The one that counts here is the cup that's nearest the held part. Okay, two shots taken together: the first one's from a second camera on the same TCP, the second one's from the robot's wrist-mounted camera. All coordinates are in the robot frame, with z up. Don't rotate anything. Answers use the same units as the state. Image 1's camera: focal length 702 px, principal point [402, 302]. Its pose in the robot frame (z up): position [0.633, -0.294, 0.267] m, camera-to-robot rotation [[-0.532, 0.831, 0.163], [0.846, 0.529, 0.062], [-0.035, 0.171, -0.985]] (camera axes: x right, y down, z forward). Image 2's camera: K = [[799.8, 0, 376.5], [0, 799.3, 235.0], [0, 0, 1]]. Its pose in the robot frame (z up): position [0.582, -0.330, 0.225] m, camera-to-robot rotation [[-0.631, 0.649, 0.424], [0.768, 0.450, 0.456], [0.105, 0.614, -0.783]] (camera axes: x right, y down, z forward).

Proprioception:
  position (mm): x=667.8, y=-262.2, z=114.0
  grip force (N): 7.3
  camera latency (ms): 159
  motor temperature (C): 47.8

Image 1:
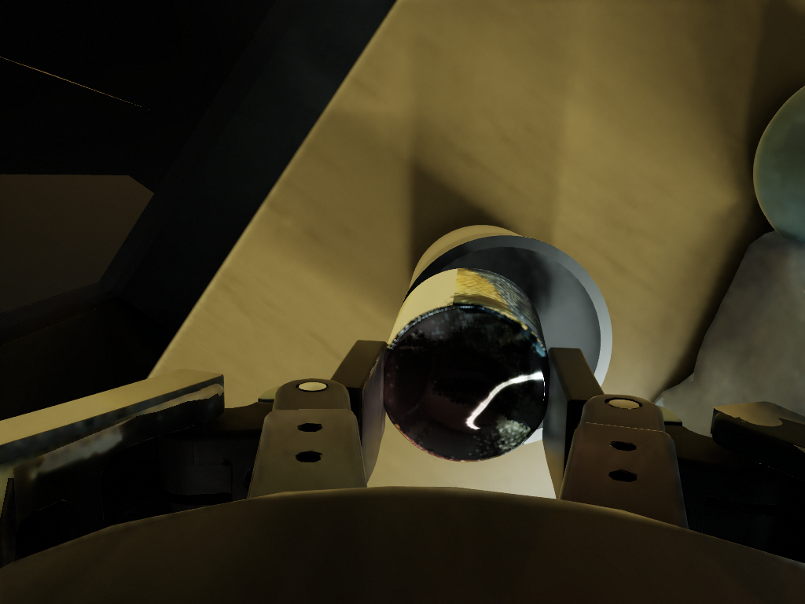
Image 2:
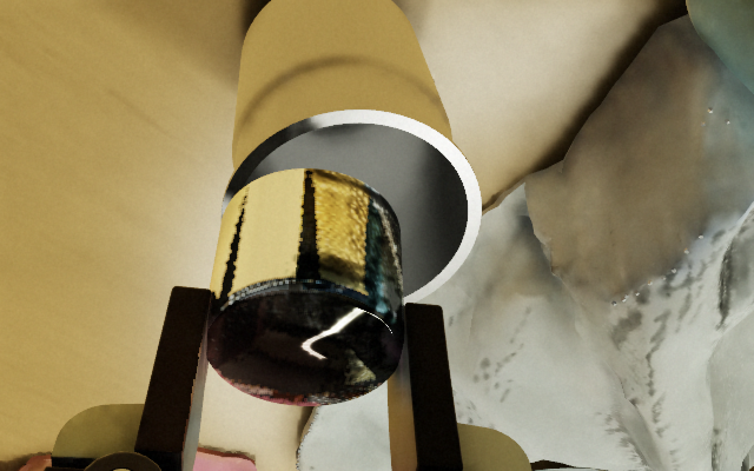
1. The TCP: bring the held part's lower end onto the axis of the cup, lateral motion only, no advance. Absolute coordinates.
x=665.4, y=-252.1, z=114.0
